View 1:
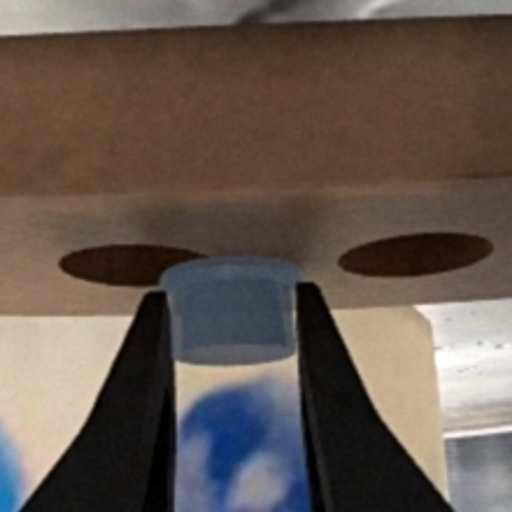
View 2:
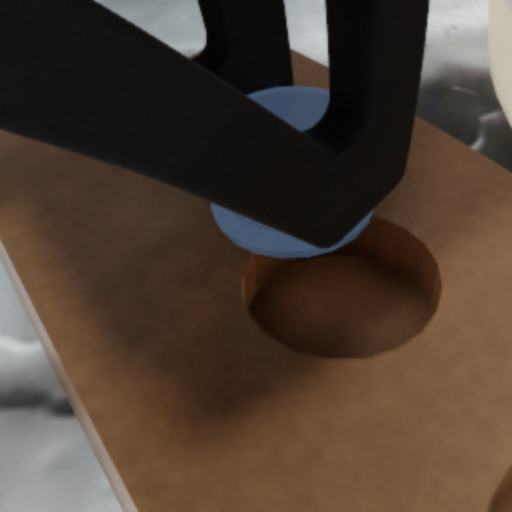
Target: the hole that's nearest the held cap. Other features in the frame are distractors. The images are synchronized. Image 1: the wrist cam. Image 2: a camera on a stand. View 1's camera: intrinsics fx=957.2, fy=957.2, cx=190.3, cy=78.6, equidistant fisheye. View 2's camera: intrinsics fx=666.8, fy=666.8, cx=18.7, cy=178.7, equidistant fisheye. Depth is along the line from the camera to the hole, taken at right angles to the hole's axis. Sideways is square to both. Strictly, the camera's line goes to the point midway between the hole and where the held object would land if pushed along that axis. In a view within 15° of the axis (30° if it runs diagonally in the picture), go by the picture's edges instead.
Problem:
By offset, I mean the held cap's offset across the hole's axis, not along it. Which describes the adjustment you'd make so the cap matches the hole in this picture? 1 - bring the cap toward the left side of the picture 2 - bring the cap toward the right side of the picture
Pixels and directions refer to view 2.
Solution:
2
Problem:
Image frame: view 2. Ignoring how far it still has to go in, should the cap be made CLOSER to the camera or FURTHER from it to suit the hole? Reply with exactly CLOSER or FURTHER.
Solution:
CLOSER
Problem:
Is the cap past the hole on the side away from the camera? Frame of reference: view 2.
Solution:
Yes
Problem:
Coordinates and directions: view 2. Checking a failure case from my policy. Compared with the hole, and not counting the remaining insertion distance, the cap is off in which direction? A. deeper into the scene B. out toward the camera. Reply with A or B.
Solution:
A
